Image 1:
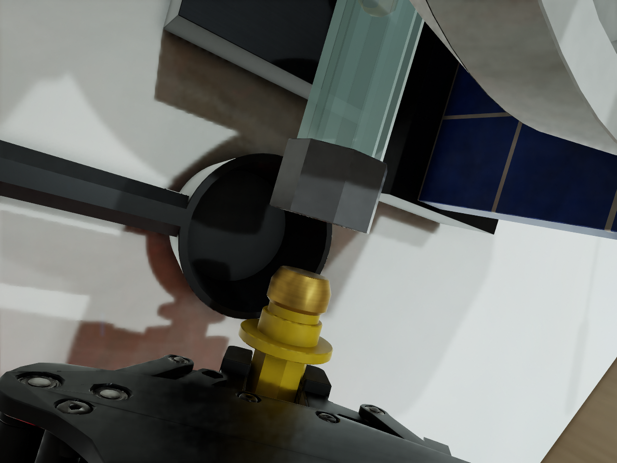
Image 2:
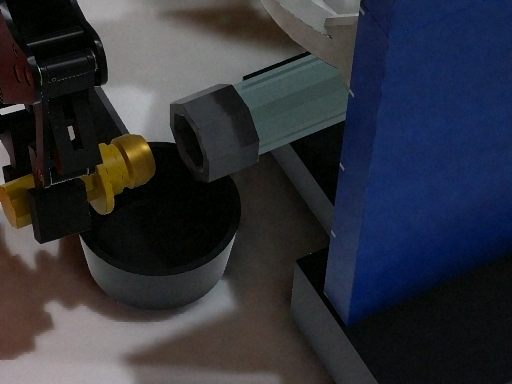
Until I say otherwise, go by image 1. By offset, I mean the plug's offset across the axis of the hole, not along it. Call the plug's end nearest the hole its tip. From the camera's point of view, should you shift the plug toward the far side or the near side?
The far side
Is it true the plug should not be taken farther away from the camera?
No
